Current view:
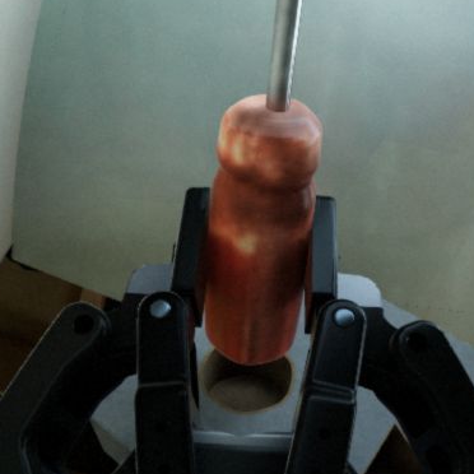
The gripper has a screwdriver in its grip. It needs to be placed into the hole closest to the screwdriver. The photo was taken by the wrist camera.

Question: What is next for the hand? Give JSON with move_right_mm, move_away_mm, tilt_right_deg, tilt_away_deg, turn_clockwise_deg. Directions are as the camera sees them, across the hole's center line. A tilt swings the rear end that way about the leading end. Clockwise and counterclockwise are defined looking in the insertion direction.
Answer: {"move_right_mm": -0.2, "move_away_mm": -0.4, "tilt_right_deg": -1, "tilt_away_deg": 1, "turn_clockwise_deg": 0}
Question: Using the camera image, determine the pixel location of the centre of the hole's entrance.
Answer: (247, 373)
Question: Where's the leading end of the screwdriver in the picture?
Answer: (250, 333)
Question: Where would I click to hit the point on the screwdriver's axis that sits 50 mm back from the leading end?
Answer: (261, 225)
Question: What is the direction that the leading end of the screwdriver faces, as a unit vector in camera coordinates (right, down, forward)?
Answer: [-0.11, 0.70, 0.70]
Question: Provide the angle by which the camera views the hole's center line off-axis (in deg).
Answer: 36°
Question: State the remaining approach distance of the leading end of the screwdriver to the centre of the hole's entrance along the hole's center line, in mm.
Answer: 24.2 mm
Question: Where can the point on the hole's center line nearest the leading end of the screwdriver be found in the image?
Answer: (250, 334)
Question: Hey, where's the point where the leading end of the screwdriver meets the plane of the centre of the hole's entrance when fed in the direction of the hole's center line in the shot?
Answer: (248, 372)
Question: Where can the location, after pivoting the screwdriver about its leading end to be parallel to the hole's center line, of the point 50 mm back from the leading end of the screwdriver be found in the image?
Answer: (259, 222)
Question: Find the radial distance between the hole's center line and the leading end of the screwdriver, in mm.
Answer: 0.4 mm
